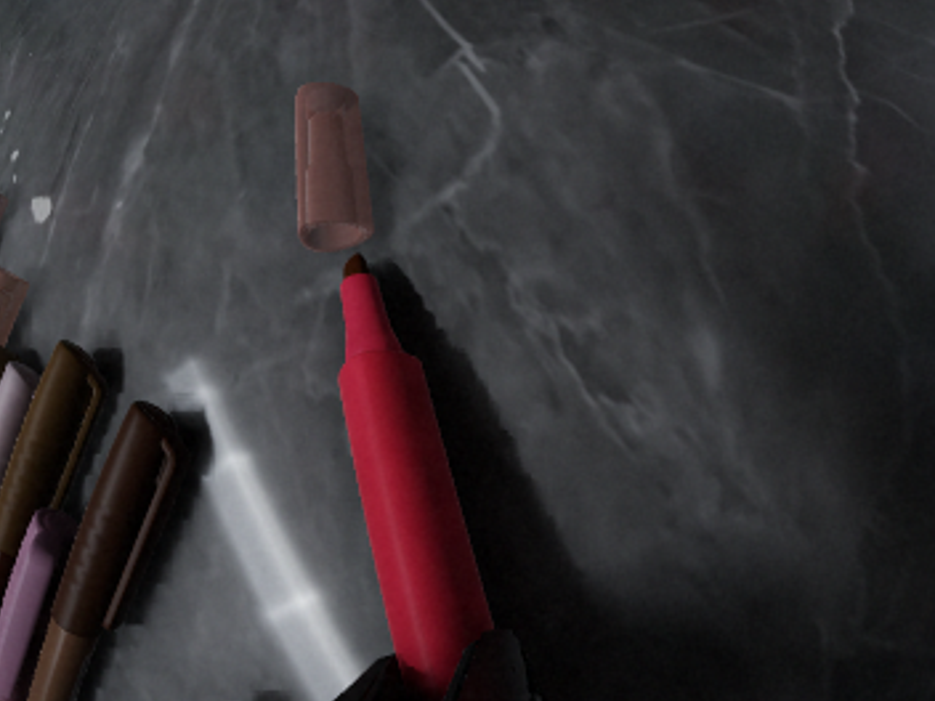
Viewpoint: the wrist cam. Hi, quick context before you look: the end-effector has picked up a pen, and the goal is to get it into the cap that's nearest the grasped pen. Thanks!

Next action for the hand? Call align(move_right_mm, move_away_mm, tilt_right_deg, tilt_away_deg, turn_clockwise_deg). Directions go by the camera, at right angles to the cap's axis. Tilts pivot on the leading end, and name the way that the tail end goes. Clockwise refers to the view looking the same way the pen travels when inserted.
align(-3.9, -0.3, -5, 14, 0)

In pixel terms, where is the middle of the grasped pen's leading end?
(354, 254)

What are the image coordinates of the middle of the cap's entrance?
(333, 236)

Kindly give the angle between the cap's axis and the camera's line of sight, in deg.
64

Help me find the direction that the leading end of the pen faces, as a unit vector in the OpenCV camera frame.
[-0.22, -0.74, 0.64]

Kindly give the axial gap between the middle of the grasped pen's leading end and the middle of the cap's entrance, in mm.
4
